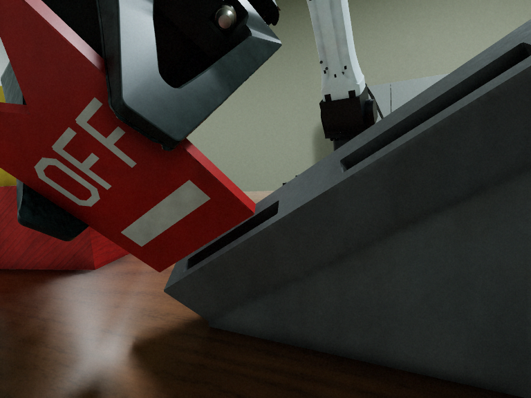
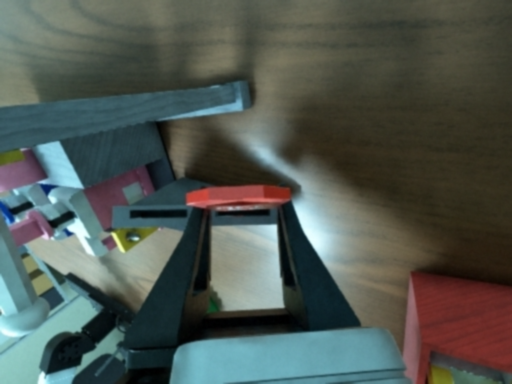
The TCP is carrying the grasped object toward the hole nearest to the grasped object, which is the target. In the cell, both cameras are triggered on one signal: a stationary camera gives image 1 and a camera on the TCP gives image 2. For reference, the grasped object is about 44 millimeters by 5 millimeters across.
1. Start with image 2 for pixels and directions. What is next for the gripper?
Tilt the grasped object's rear end 2.5° to the right and 3.0° toward the bottom of the picture, pivoting on its leading end. Shift the grasped object 2.7 mm to the left and 4.7 mm toward the bottom of the picture. Then slide it straight in.
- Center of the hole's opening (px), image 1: (227, 239)
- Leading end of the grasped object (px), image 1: (204, 241)
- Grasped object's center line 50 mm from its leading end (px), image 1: (60, 128)
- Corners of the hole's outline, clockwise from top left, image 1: (188, 258), (279, 199), (277, 213), (182, 273)
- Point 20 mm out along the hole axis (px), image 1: (181, 201)
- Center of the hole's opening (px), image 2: (242, 212)
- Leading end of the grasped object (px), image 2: (246, 206)
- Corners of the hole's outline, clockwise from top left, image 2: (214, 208), (270, 207), (270, 215), (214, 217)
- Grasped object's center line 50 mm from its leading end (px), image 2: (242, 202)
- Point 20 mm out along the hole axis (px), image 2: (242, 213)
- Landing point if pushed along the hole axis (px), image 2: (245, 206)
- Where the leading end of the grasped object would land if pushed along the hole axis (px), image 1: (218, 252)
